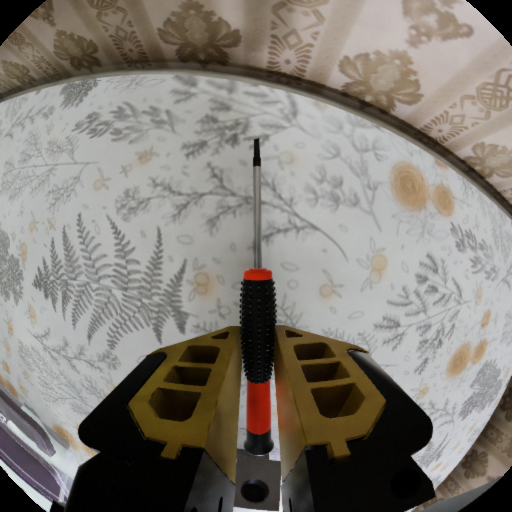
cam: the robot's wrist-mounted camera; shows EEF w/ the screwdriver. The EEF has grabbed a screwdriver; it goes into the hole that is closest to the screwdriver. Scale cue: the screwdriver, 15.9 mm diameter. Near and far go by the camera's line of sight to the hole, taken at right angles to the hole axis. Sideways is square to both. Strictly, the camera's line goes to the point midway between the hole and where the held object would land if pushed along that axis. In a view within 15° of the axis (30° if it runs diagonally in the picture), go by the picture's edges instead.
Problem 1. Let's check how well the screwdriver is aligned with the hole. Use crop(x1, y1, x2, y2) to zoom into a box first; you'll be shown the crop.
crop(160, 352, 320, 512)
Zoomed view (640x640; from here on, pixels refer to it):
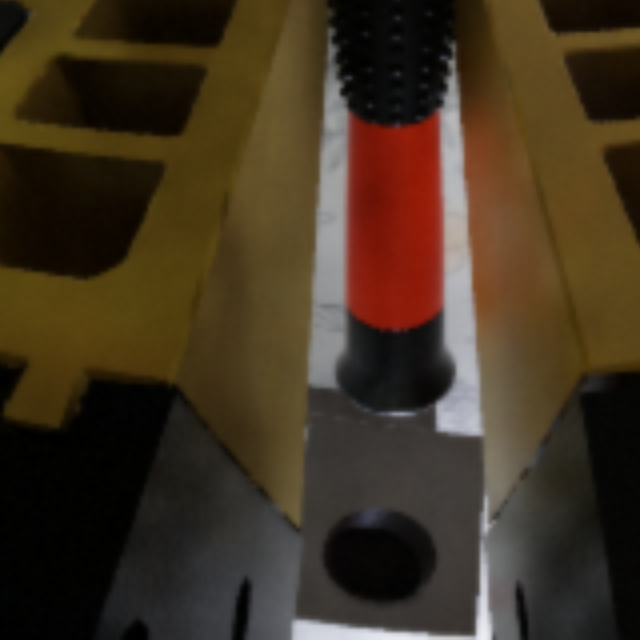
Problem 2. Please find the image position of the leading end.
(395, 376)
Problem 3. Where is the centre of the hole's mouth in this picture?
(380, 554)
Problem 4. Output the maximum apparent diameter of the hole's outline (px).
115
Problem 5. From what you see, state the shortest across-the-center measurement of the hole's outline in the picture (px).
93
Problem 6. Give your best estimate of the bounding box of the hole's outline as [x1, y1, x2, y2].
[322, 508, 436, 602]
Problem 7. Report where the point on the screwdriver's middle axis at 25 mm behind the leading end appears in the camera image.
(394, 253)
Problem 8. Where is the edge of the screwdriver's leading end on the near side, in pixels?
(368, 415)
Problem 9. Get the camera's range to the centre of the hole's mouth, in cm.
16.2 cm
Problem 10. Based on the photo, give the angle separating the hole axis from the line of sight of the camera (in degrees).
18
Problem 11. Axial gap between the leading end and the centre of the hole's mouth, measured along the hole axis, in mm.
36.5 mm
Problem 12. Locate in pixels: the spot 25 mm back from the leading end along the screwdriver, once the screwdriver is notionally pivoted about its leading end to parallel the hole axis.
(436, 286)
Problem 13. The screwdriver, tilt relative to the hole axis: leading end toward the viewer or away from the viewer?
toward
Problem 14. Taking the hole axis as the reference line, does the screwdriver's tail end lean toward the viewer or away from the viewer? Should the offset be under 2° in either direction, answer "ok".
away
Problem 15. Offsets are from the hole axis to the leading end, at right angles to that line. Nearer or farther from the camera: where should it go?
nearer
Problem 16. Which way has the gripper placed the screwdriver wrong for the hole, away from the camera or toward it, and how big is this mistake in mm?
Away from the camera, 13.3 mm.
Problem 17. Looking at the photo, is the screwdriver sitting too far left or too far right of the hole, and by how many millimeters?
Too far left, 11.4 mm
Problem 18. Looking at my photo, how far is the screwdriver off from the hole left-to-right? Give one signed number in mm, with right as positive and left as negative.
-11.4 mm
